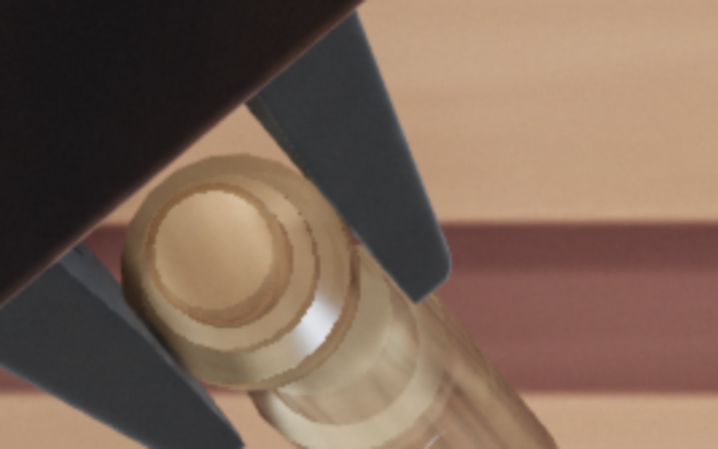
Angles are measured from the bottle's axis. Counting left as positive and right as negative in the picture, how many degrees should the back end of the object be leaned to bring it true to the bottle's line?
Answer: 7°

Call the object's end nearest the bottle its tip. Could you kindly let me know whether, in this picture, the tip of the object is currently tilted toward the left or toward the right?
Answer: The tip is tilted toward the left.

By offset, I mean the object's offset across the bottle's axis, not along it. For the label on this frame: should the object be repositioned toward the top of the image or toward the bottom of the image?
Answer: Bottom

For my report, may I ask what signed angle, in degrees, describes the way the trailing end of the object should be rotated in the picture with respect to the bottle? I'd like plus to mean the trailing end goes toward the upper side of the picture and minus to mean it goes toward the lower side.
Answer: +9°

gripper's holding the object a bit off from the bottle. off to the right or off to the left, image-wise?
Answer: to the left

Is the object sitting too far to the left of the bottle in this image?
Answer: Yes
